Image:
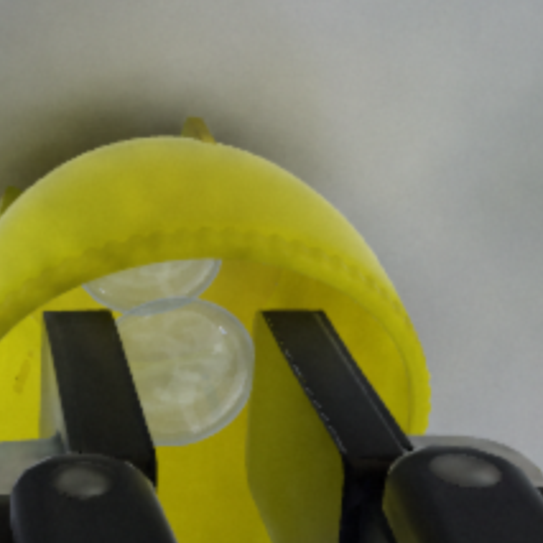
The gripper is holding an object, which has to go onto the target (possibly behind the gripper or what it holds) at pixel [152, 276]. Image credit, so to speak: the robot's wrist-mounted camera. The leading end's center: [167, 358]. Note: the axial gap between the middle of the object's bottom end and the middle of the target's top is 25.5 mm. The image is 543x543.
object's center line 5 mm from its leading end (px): [174, 387]
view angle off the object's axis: 42°
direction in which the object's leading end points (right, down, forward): [-0.03, -0.61, 0.79]
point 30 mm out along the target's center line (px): [183, 442]
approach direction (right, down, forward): [-0.01, -0.63, 0.78]
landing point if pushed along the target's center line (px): [141, 221]
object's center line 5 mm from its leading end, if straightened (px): [173, 388]
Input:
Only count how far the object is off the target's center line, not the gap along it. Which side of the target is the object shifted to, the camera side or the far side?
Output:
The camera side, 9.0 mm.
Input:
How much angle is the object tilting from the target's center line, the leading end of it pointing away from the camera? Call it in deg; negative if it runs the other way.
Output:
1
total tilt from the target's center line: 2°
